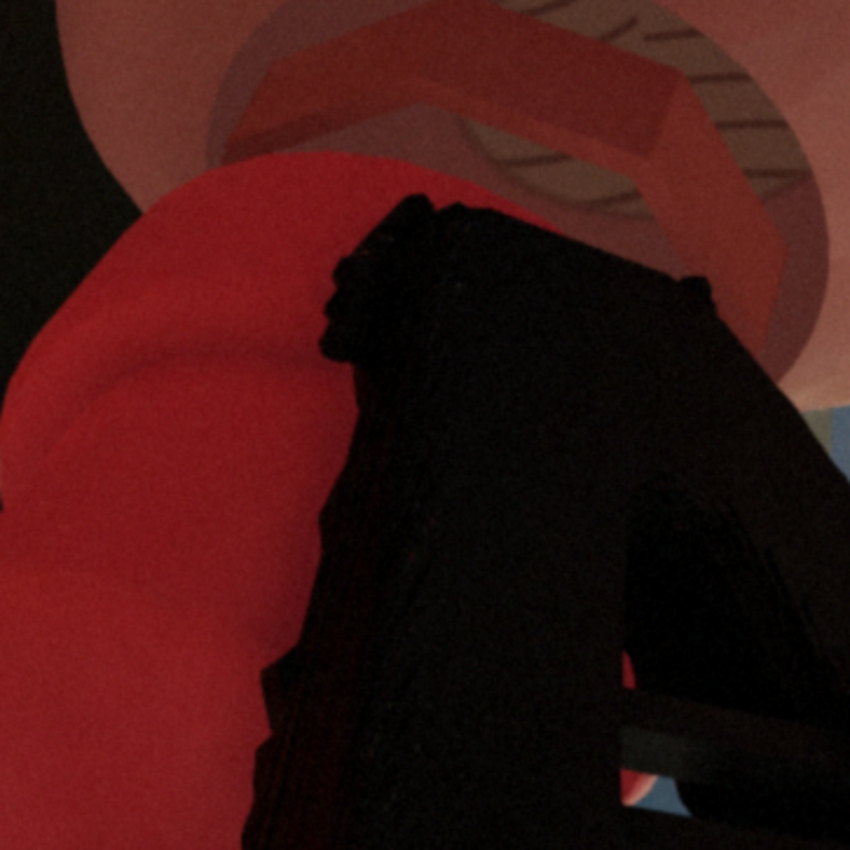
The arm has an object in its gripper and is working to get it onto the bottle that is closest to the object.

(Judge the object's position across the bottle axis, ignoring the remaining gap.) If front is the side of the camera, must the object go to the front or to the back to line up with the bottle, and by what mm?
To the front, 4.6 mm.
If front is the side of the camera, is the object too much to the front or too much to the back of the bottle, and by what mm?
Too much to the back, 4.6 mm.
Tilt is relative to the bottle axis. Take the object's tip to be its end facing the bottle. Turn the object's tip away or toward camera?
toward
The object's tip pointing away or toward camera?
away
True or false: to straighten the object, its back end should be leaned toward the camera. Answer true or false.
false
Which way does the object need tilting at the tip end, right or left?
Left
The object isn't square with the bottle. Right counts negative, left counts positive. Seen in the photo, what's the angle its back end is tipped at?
6.8°
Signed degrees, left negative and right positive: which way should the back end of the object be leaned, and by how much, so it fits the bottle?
+6.8°
